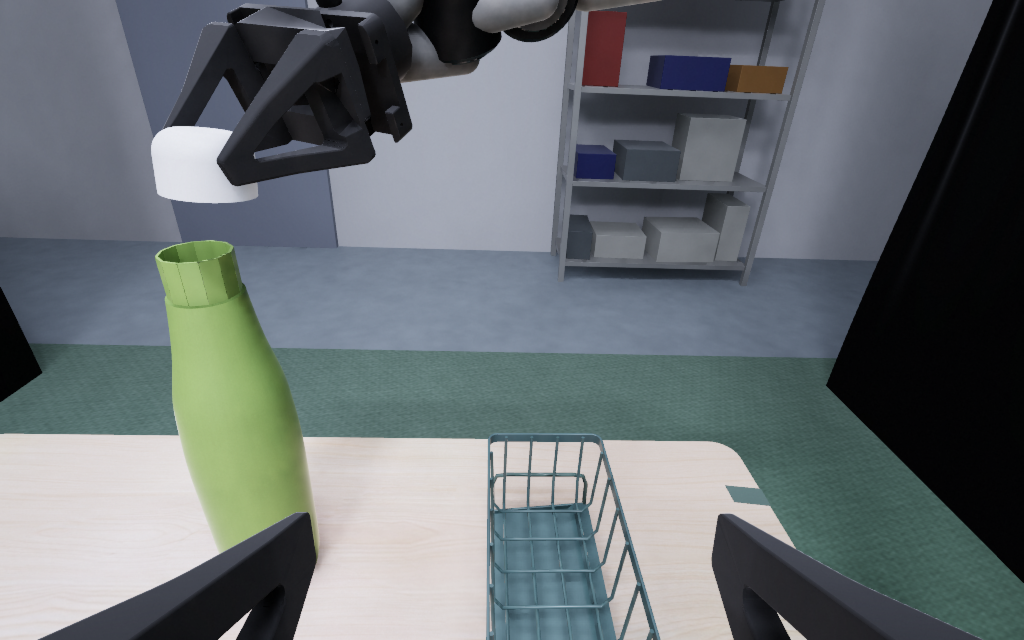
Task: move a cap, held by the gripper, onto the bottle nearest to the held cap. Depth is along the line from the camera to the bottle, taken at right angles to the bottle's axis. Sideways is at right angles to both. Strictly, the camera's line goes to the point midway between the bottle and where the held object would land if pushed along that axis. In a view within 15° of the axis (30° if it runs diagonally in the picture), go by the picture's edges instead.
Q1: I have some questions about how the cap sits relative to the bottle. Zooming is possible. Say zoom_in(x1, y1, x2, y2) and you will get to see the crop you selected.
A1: zoom_in(90, 100, 360, 370)
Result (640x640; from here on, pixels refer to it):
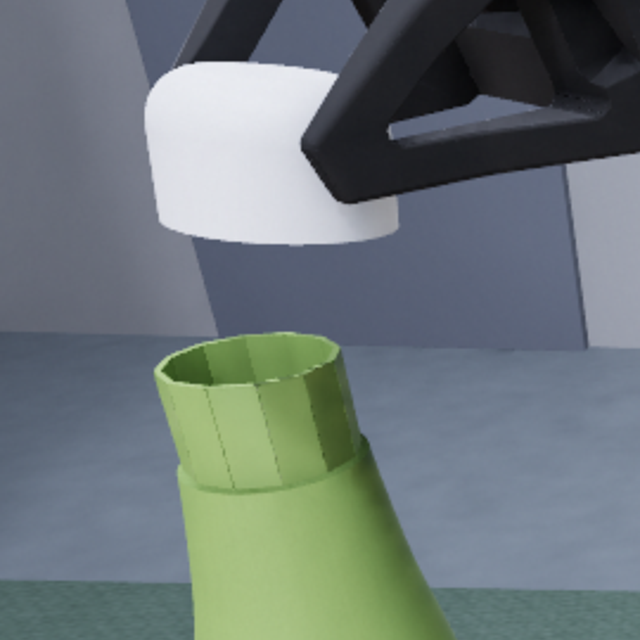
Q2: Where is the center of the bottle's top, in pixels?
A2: [249, 358]
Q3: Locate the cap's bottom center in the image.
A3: [284, 222]
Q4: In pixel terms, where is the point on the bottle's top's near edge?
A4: [254, 385]
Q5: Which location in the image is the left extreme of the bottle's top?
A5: [152, 371]
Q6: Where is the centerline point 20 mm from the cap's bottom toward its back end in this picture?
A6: [272, 123]
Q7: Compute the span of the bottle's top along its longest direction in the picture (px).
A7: 186
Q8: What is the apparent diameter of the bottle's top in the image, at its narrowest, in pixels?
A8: 50
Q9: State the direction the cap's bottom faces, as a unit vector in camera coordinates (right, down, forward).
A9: [-0.12, 0.91, 0.39]
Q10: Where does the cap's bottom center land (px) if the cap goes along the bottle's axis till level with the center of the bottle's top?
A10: [321, 377]
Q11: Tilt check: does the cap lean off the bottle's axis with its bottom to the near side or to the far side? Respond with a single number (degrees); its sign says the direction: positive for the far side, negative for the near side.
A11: -1
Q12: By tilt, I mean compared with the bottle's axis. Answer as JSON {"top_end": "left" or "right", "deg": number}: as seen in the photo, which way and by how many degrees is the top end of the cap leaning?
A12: {"top_end": "right", "deg": 6}
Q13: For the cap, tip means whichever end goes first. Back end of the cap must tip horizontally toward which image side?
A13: Left
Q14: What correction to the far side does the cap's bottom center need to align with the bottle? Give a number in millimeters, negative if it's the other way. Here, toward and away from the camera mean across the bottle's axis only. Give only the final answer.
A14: 20.1
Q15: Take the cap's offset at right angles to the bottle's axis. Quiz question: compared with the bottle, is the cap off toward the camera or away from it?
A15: Toward it
